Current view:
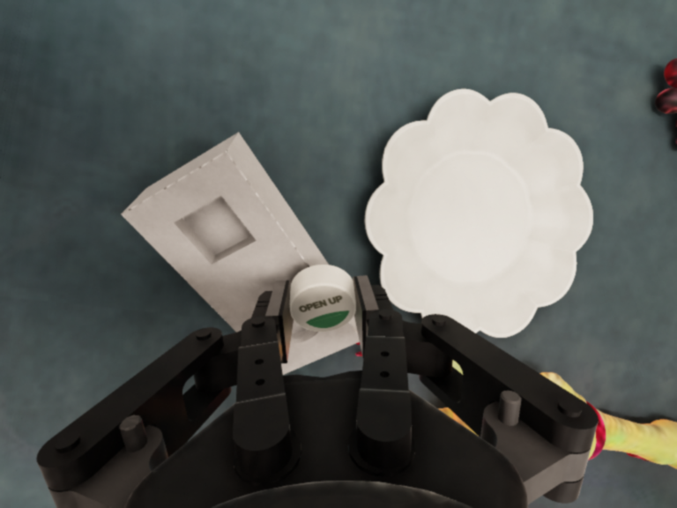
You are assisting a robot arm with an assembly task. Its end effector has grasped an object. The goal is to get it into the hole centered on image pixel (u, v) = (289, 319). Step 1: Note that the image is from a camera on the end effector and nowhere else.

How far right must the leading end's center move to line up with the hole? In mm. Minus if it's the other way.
-17
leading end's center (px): [322, 289]
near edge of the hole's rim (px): [289, 292]
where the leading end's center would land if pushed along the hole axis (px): [322, 280]
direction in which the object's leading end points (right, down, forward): [-0.06, -0.59, 0.81]
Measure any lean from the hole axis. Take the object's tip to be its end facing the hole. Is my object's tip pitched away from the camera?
No.
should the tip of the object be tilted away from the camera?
yes
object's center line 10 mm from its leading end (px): [322, 303]
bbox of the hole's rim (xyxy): [255, 292, 323, 343]
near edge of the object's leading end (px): [323, 264]
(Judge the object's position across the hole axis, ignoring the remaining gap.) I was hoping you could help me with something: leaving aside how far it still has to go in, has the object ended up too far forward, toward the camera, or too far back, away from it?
forward
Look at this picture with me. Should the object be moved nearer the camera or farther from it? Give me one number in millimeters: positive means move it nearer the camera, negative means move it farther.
-26 mm
